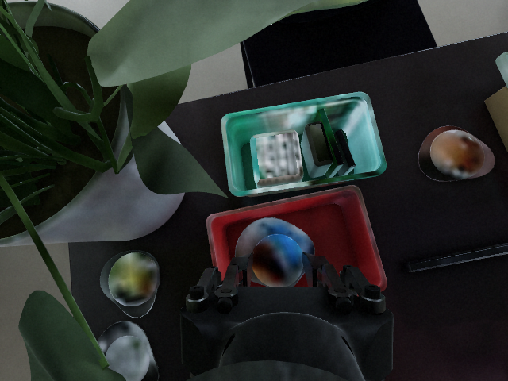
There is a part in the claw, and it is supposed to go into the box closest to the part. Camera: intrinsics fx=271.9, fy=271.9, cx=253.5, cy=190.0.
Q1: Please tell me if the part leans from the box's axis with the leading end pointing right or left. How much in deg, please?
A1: Can't tell exactly from this view: somewhere between 26 degrees left and 16 degrees right. A closer look or another angle would help.
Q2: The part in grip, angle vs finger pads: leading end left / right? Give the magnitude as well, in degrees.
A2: Can't tell exactly from this view: somewhere between 23 degrees left and 18 degrees right. I'd look again from closer, or from another side.
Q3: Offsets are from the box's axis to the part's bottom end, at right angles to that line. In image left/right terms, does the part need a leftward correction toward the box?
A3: No
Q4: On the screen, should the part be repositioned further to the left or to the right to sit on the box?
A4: It should be repositioned further to the right.
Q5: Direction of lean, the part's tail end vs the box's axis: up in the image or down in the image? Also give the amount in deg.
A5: Hard to tell from this view: probably between 26 degrees up and 15 degrees down. I'd look again from closer, or from another side.
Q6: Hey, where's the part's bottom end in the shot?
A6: x=274, y=252
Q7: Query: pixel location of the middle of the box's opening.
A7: x=292, y=250
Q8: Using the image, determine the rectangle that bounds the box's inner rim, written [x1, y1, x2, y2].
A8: [208, 187, 385, 317]
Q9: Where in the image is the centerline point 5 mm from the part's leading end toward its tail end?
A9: x=274, y=252
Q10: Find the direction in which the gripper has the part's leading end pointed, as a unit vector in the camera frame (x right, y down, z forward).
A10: [0.07, 0.20, 0.98]
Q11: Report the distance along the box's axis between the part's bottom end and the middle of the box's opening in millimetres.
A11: Unclear when looking along the axis: probably 2 to 28 mm. A side view would help.
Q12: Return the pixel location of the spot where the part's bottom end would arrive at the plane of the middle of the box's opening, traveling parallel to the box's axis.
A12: x=274, y=252
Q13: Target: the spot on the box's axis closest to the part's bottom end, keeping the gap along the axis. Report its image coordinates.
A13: x=293, y=251
